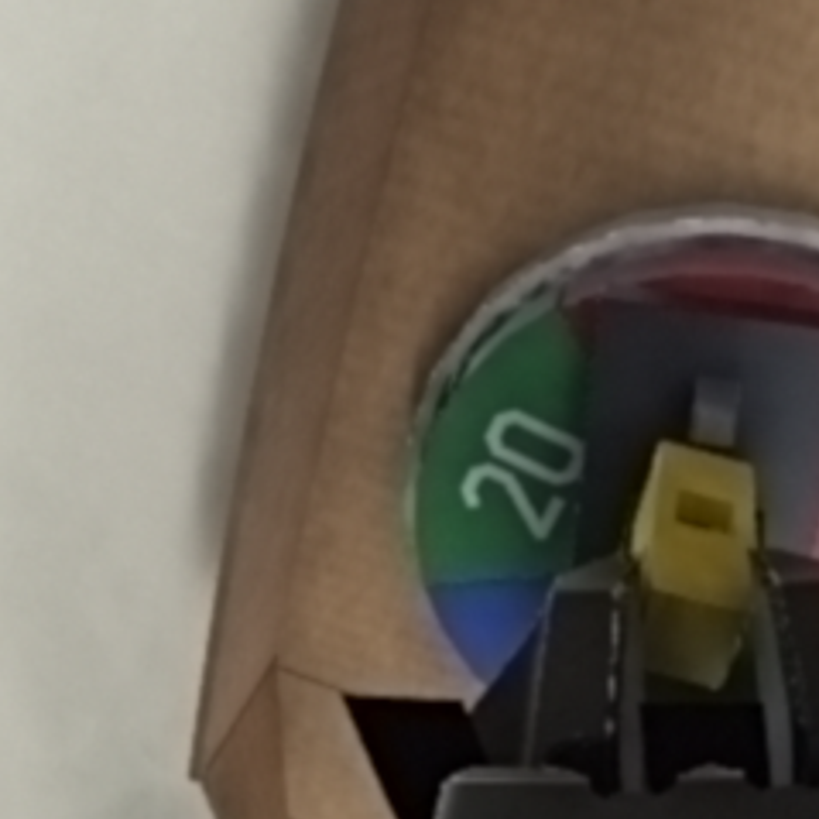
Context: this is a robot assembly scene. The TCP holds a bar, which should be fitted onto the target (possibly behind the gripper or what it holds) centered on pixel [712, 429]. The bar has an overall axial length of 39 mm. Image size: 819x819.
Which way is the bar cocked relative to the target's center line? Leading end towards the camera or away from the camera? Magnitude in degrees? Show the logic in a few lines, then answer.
If it were straight, the bar would be seen about 28° from end-on
It's seen about 28° from end-on
Its tail end leans 28 - 28 = 0°
=> 0°
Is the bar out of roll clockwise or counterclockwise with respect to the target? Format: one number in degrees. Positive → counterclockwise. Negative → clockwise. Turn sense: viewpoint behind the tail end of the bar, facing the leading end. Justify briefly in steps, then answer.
Across its leading end, its midline runs from (648, 480) to (737, 504)
Matched to the target, that would run from (647, 486) to (739, 498)
So it's rolled about 9° clockwise
=> -9
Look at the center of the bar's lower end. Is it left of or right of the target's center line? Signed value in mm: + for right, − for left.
-1.9
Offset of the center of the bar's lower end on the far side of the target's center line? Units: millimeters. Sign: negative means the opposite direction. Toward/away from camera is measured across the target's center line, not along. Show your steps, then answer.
Leading end at (693, 492), target at (712, 429)
Gap along the axis ≈ 2.9 mm
Pushed straight on, it lands at (694, 483)
Its miss has a component of 55.2 px away from the camera
Scale that way ≈ 5.93 px/mm
Offset = 55.2 / 5.93 = 9.3 mm
=> 9.3
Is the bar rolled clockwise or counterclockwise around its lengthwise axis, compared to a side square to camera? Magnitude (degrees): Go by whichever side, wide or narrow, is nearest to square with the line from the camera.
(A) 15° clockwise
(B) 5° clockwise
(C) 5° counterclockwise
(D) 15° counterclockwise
A
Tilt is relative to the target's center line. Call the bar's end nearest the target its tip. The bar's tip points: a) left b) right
a
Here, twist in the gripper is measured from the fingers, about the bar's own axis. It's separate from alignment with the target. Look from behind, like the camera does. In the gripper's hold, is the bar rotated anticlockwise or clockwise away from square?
It's rotated clockwise by 19 degrees.
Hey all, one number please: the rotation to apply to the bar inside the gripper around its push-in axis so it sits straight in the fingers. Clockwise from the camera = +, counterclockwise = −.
-19°
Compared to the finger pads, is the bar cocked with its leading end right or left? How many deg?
Right, 3°
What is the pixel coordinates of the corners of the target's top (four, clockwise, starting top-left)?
(696, 409), (734, 415), (729, 449), (691, 444)
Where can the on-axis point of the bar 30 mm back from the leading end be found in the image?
(688, 601)
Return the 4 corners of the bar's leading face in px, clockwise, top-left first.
(661, 439), (752, 465), (723, 542), (635, 518)
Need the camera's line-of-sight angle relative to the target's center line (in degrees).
25°
